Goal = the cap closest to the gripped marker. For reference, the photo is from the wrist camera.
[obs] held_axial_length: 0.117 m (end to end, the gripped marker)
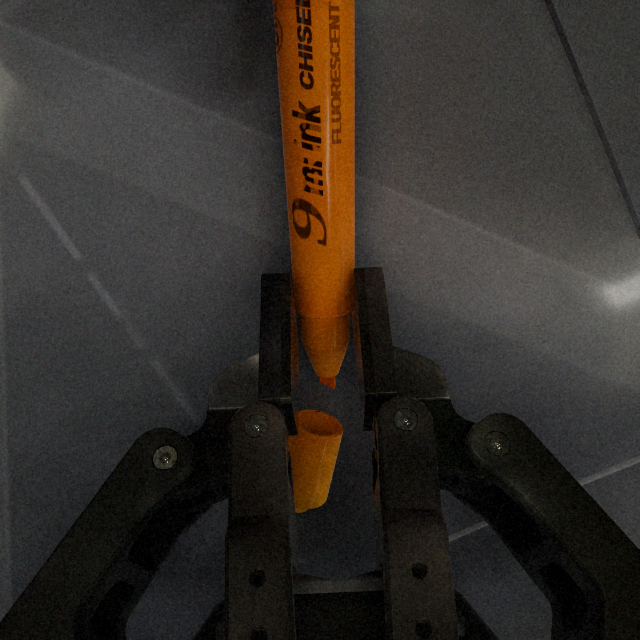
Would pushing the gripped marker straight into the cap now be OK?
Not yet. Swing the gripped marker's rear end 15.1° right and 8.0° farther from the camera, pivoting on its leading end. Shift the gripped marker 1.8 mm closer to the camera. Then guide it straight in.
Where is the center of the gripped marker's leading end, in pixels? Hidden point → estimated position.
(329,387)
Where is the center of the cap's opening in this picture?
(318,422)
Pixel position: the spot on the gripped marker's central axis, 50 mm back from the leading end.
(323,222)
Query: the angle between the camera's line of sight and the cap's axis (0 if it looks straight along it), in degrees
61.3°
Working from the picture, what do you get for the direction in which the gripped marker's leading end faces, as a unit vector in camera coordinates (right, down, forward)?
[0.04, 0.91, 0.41]
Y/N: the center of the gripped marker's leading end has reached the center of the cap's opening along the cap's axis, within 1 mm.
No
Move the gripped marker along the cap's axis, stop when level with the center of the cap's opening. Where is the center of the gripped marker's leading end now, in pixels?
(320,420)
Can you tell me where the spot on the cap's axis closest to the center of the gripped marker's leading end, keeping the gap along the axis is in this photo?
(327,389)
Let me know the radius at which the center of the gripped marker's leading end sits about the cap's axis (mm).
1.9 mm
